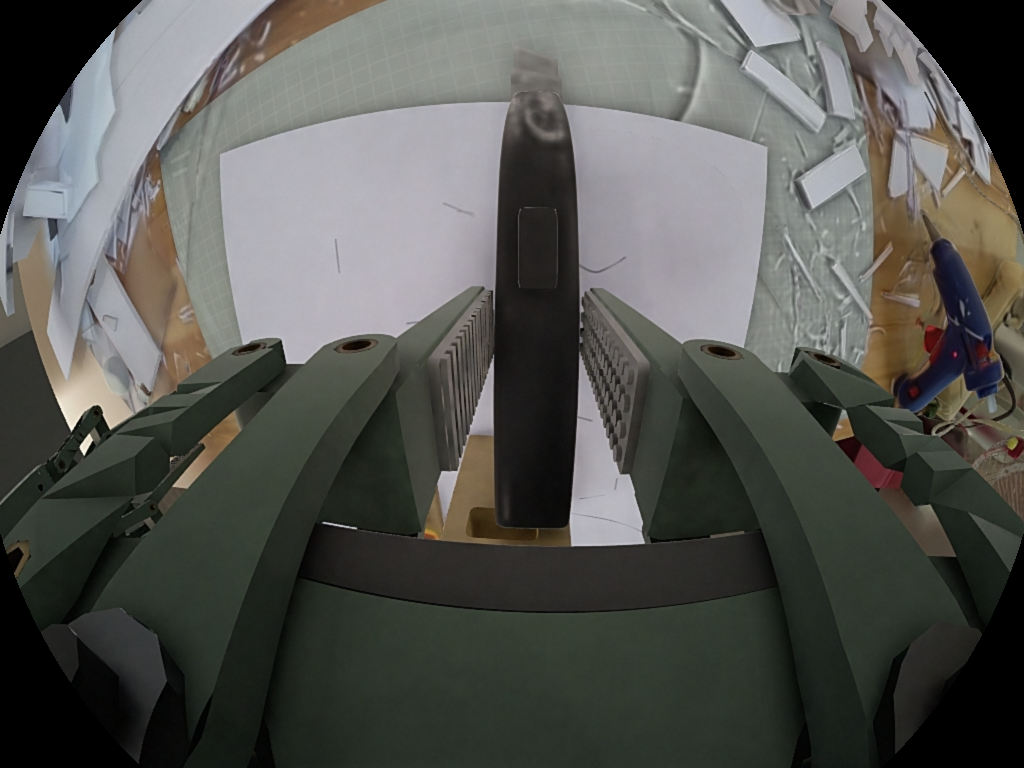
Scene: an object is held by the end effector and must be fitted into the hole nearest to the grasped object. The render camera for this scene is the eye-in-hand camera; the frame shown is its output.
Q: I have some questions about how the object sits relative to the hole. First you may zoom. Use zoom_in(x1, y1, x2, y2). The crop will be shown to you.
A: zoom_in(350, 200, 750, 600)
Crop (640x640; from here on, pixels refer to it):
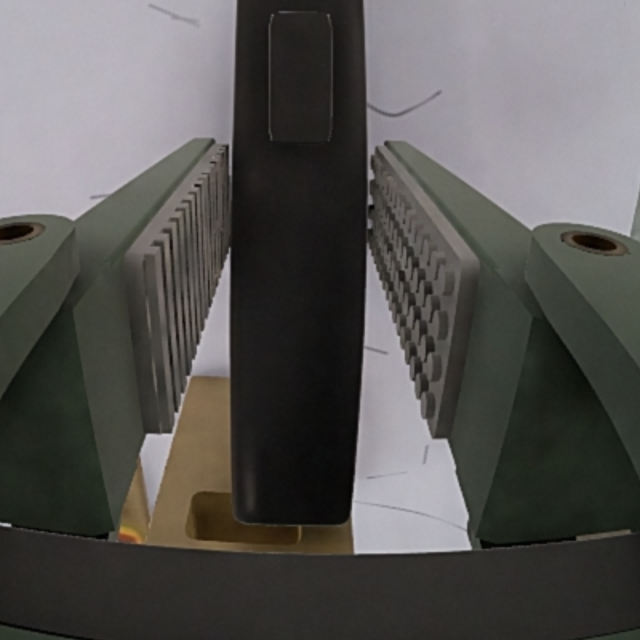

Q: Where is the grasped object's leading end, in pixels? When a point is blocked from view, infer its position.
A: [291, 508]

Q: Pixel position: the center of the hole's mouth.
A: [244, 517]

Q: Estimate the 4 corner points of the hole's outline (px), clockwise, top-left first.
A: [193, 490], [301, 496], [300, 545], [182, 538]

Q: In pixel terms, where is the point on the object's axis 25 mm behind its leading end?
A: [294, 421]

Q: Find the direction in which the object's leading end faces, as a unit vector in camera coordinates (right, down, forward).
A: [0.00, 0.97, 0.25]

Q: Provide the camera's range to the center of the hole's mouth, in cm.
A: 15.7 cm

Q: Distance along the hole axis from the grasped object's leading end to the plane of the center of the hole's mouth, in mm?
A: 6 mm

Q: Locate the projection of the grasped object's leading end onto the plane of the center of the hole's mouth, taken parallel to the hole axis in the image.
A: [290, 524]

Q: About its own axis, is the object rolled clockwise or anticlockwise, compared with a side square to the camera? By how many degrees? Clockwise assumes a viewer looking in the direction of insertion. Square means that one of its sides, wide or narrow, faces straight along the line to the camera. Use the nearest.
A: 0.4° anticlockwise

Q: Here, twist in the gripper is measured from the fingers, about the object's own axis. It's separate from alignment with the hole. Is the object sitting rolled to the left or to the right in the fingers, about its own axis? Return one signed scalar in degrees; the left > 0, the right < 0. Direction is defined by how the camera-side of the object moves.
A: 0.0

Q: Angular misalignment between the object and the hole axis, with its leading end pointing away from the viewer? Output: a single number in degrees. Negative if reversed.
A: -12.0

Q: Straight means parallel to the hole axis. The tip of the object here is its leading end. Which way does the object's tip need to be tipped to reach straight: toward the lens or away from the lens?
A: Away from the lens, by 12.0°.

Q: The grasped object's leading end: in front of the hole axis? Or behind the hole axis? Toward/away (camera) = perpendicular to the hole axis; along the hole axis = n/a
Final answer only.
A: in front

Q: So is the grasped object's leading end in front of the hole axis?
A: yes

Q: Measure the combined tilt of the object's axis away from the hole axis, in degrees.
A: 12.1
